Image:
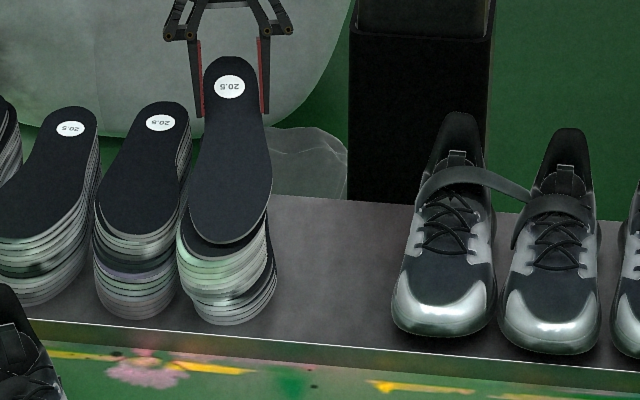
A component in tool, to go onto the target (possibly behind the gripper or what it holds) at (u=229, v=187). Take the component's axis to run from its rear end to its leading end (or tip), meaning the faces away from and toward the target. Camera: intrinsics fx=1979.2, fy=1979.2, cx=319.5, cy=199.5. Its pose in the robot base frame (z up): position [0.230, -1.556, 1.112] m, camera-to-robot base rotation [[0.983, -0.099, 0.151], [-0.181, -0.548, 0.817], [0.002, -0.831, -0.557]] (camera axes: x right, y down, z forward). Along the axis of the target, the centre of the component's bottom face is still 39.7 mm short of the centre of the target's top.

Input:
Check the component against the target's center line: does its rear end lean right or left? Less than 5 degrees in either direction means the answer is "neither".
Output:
neither

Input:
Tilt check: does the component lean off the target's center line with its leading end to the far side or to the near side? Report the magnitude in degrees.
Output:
far side, 17.5 degrees

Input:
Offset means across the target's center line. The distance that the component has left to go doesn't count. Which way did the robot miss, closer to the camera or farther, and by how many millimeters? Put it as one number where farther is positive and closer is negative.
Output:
+5.3 mm

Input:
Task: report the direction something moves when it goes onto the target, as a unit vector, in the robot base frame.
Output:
[0.00, 0.00, -1.00]

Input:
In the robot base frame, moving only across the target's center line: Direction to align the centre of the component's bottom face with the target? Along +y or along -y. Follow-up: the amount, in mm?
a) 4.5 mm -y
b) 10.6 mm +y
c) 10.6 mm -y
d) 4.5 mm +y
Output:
a

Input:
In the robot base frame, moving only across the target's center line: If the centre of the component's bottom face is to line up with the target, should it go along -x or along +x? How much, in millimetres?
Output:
-x, 6.5 mm

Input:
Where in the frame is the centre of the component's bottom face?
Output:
[235, 148]

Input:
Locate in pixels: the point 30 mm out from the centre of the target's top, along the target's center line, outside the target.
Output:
[229, 160]

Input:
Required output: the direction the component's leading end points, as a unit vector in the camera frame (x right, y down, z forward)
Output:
[-0.01, 0.62, 0.78]

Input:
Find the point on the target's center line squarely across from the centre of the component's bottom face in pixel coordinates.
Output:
[228, 151]

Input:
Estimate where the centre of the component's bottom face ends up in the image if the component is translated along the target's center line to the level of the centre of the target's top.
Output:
[236, 184]

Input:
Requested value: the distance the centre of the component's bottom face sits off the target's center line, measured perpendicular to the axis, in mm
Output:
7.9 mm
